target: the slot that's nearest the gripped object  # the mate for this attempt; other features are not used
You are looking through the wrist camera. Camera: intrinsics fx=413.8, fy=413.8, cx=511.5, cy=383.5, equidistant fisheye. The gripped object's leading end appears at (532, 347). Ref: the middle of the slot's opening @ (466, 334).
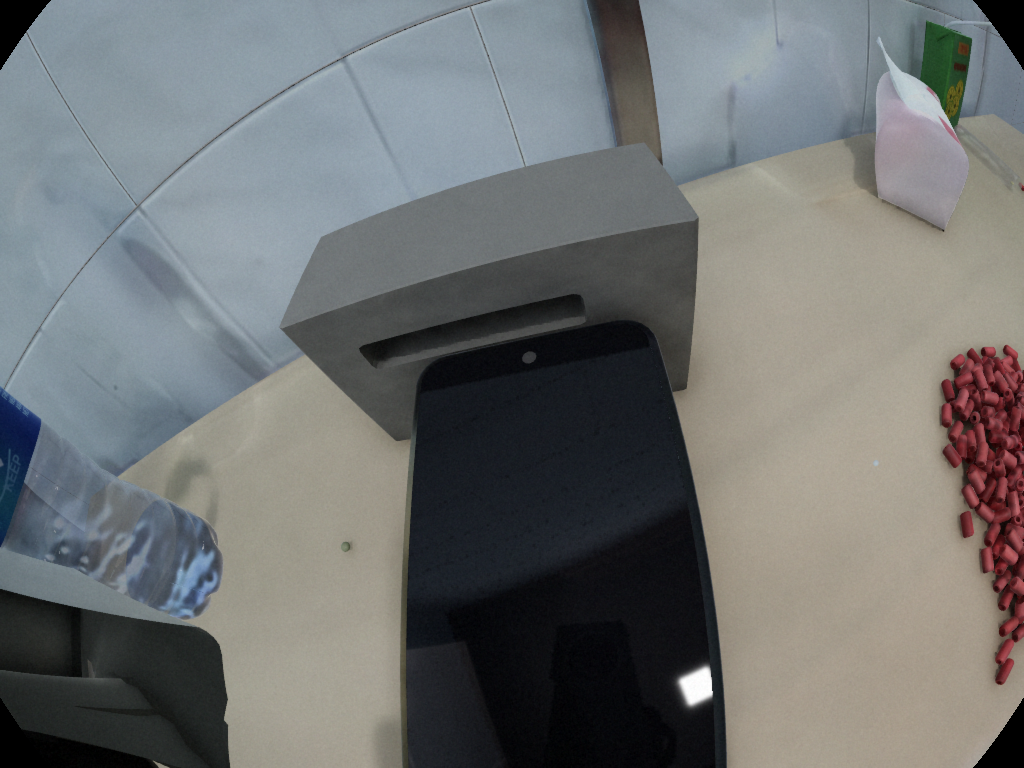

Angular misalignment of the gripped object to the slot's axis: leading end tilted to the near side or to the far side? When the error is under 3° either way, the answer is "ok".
ok
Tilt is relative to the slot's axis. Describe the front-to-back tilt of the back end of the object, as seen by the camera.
Leaning away from the camera
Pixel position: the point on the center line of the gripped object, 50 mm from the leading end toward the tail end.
(543, 497)
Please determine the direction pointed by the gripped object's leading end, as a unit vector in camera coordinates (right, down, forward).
[-0.03, -0.83, 0.55]
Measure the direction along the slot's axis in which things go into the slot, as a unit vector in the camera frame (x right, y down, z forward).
[-0.03, -0.81, 0.58]
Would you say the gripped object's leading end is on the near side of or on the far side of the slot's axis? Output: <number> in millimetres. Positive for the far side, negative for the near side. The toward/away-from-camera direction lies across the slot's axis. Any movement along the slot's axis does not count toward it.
2.3
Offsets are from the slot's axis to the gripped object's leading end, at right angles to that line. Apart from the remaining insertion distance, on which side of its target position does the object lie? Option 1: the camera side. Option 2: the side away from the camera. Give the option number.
2
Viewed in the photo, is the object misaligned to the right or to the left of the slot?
Right
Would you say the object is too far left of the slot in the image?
No
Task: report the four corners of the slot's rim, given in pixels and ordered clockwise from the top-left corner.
(355, 347), (581, 291), (588, 322), (376, 370)
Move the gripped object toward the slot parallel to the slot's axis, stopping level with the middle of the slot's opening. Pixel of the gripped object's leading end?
(531, 337)
